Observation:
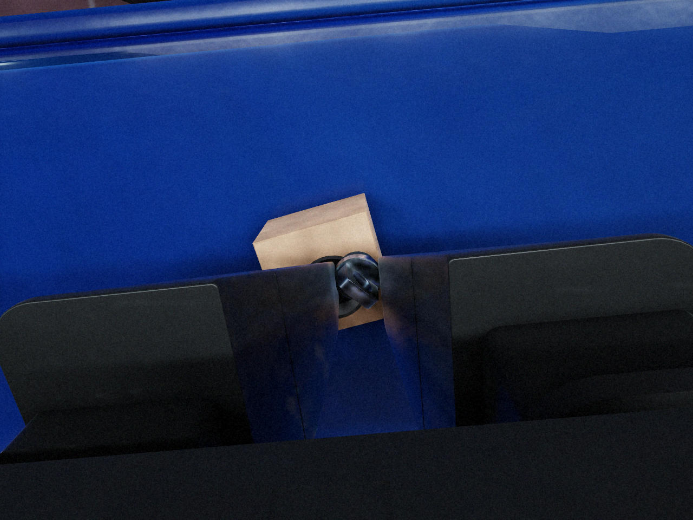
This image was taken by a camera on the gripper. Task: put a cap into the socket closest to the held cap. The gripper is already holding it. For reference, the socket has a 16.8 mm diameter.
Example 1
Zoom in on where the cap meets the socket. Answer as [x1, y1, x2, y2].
[290, 170, 480, 360]
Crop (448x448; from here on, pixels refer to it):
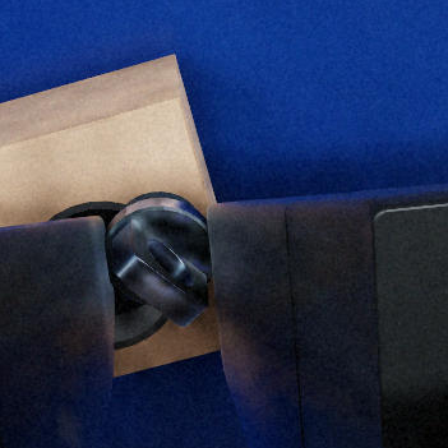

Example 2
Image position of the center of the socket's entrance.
(102, 277)

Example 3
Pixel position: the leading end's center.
(158, 230)

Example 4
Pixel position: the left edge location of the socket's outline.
(30, 274)

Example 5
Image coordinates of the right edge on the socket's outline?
(174, 280)

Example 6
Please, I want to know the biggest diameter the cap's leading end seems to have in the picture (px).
90 px

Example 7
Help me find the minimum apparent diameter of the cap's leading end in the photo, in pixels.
78 px

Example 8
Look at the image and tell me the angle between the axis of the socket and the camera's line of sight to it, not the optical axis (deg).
22°

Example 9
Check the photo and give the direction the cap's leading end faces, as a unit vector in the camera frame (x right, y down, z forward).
[0.00, -0.47, 0.88]

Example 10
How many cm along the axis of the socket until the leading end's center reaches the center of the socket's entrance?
0.20 cm

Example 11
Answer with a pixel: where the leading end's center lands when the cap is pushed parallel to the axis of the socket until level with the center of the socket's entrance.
(158, 224)

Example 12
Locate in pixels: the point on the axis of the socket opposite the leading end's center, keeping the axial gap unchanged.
(102, 283)

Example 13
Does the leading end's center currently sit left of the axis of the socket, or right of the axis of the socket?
Right

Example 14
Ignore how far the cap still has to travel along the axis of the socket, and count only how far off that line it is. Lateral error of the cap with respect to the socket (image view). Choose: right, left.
Right

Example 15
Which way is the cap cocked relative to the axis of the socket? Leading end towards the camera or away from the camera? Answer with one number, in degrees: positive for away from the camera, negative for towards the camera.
-10

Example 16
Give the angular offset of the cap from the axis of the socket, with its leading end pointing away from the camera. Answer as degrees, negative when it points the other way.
-10

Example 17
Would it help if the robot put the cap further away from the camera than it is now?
Yes

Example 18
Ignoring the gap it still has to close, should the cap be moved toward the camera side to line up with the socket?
No

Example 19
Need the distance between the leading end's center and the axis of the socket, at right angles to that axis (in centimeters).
0.92 cm
